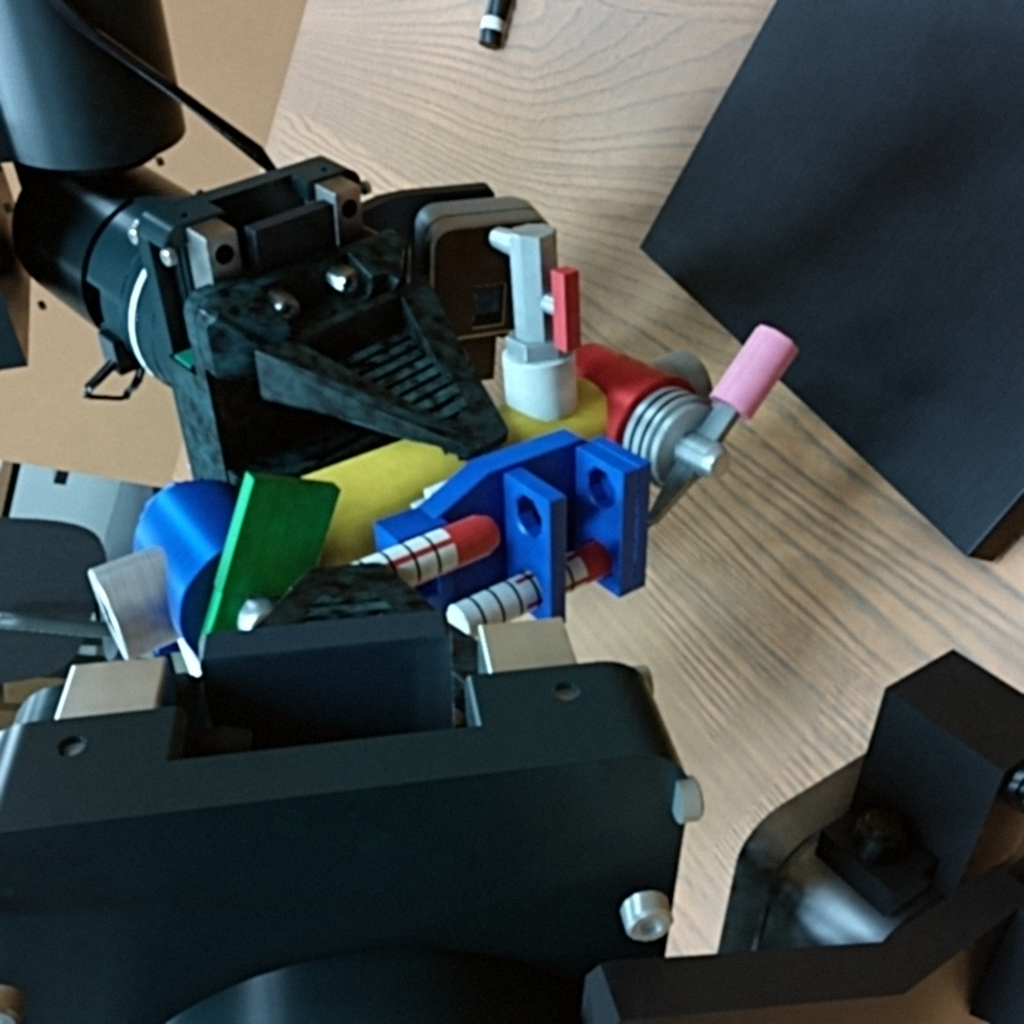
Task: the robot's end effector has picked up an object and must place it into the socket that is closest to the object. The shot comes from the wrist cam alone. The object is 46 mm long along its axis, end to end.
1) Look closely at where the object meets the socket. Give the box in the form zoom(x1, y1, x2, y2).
zoom(320, 400, 550, 630)
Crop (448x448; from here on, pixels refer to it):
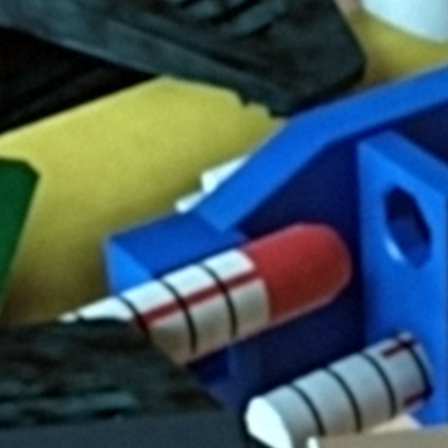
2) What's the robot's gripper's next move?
Tilt the object's tail end 3° away from the camera, pivoting on its leading end. Move the object 3.0 mm away from the camera. Then push it straight in.
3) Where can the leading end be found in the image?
(334, 254)
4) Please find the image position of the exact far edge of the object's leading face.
(318, 261)
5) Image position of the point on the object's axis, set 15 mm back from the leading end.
(221, 300)
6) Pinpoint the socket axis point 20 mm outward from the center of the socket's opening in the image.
(258, 287)
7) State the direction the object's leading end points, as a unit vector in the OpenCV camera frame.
[0.79, -0.32, 0.52]
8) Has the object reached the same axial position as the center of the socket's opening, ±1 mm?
No
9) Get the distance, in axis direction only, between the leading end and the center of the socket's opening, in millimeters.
11.3 mm
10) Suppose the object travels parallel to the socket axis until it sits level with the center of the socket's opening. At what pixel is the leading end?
(416, 221)
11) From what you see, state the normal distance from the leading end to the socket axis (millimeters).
3.0 mm
